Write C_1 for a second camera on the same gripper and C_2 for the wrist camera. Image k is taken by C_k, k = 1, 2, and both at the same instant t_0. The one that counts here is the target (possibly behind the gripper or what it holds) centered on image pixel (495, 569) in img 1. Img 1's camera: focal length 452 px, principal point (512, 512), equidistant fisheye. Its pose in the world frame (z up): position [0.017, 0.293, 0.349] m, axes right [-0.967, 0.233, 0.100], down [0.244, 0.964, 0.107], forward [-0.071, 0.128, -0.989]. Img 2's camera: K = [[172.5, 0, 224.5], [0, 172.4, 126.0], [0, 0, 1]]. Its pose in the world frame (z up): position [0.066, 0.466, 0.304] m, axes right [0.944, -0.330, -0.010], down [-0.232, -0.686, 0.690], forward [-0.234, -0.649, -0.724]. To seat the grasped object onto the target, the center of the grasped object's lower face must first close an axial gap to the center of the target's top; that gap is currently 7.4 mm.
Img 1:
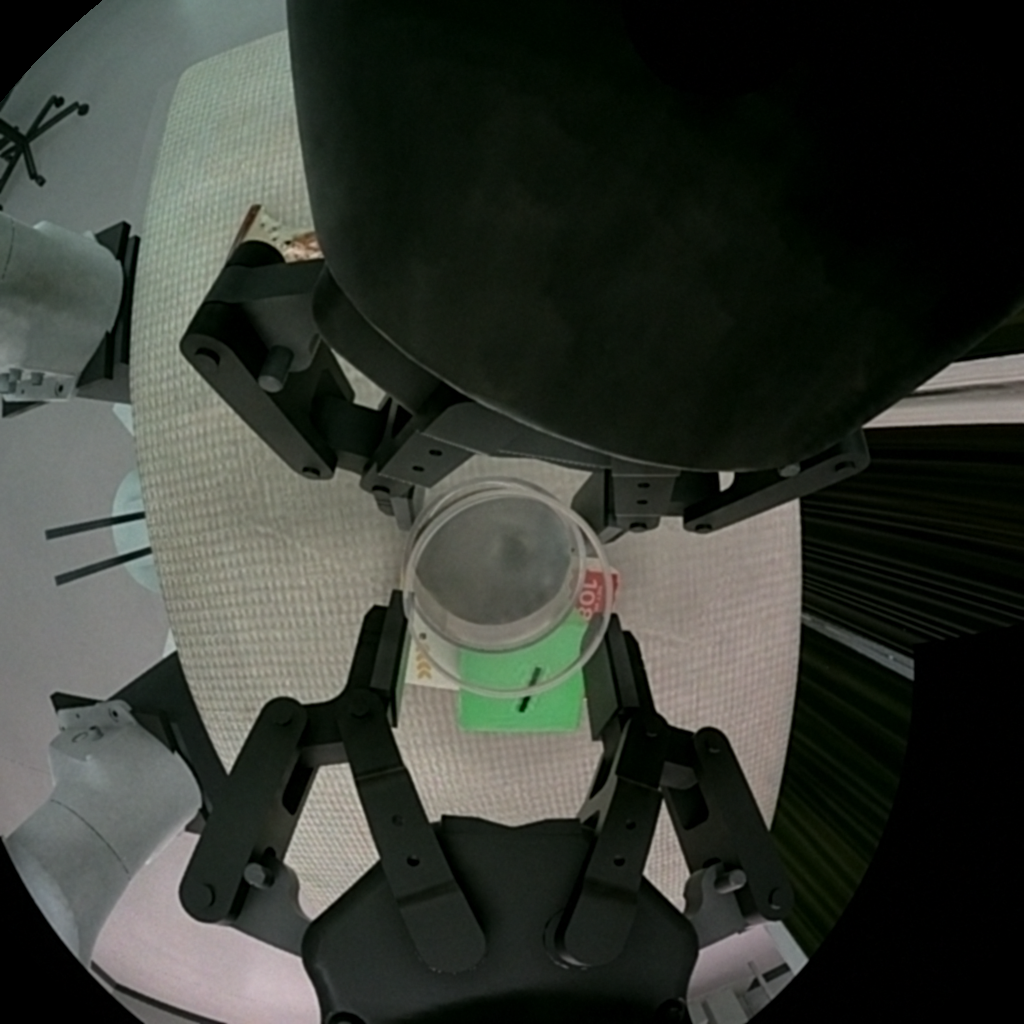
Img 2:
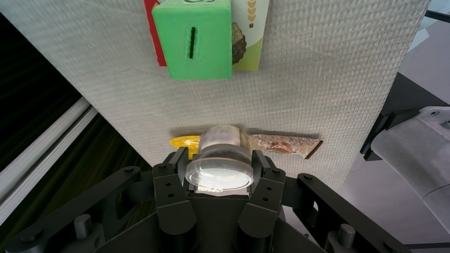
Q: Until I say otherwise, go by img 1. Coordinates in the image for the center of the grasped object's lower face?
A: (508, 593)

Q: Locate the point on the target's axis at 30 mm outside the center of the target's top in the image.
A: (503, 597)

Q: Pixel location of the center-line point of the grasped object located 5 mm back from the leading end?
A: (511, 595)

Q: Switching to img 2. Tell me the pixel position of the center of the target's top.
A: (224, 168)

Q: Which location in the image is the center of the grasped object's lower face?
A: (220, 172)

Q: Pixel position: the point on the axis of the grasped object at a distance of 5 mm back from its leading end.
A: (219, 177)

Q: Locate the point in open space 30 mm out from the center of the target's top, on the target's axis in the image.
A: (223, 199)

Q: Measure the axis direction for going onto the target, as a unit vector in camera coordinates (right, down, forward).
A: [0.01, -0.69, 0.72]

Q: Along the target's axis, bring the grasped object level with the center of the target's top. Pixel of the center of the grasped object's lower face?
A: (220, 165)

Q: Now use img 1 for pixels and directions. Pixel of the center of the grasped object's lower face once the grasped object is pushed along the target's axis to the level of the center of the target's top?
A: (506, 587)

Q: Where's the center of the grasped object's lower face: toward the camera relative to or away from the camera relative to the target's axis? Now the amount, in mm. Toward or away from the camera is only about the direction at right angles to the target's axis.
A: away, 6.6 mm

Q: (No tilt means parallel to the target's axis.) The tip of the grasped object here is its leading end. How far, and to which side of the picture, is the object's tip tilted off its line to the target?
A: 5.5° to the left

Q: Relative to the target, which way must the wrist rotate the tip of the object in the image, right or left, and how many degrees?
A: Right, 5.5 degrees

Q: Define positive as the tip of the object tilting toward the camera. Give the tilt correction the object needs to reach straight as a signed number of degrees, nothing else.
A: 8.7

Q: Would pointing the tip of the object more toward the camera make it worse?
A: No
